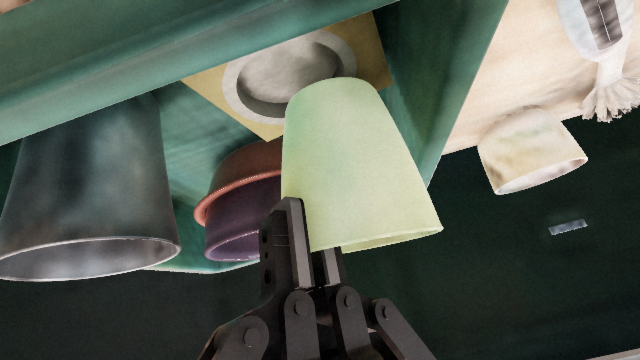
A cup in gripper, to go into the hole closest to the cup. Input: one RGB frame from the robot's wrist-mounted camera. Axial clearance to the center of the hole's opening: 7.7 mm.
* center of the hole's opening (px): (292, 85)
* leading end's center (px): (330, 104)
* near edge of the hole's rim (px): (276, 43)
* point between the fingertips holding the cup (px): (296, 220)
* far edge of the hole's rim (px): (303, 114)
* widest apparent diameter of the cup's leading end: 92 px
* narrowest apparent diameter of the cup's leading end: 48 px
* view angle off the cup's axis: 60°
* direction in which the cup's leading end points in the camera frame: [-0.18, -0.94, 0.29]
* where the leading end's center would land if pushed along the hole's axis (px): (327, 94)
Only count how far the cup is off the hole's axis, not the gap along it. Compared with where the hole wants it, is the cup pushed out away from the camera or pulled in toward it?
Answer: Pushed out
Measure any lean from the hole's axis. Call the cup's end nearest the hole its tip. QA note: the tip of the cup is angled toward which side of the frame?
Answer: Right
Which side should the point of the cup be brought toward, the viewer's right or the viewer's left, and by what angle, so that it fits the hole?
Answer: The viewer's left, 4°
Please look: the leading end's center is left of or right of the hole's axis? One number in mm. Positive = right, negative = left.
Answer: 18
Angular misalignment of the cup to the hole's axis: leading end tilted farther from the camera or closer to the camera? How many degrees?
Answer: closer, 5°
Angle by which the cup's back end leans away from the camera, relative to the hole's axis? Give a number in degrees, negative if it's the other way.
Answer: 5
